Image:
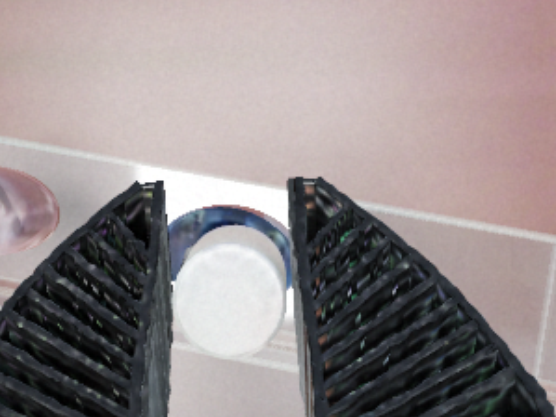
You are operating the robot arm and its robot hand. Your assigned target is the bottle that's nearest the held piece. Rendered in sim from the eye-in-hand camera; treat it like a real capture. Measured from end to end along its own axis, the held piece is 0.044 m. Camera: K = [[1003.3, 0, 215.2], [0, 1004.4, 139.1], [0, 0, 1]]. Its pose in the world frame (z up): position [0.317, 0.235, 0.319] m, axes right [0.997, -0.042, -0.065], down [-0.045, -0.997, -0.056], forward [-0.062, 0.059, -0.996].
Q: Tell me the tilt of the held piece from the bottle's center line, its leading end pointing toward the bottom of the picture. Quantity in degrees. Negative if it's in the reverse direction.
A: 0

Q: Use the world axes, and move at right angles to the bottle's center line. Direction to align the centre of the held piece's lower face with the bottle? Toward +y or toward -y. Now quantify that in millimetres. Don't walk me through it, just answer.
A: 0 mm

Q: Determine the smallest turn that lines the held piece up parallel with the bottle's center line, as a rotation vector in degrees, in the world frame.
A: [0, -2, 0]

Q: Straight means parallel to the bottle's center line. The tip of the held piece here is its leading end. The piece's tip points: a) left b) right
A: a

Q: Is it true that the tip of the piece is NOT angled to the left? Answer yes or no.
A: no

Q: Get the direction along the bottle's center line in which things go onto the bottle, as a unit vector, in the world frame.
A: [0.00, 0.00, -1.00]

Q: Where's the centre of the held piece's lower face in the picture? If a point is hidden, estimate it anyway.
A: (235, 275)

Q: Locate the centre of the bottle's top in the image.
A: (214, 272)

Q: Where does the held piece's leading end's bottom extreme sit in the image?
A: (235, 326)

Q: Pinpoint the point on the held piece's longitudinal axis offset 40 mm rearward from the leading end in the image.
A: (229, 298)

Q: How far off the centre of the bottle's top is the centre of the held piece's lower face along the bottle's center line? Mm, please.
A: Unclear from nearly end-on: about 0 to 13 mm. A side view would help.

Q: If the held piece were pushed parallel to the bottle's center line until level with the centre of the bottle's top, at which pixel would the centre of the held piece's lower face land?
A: (236, 273)

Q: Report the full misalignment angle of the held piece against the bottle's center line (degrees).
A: 2°
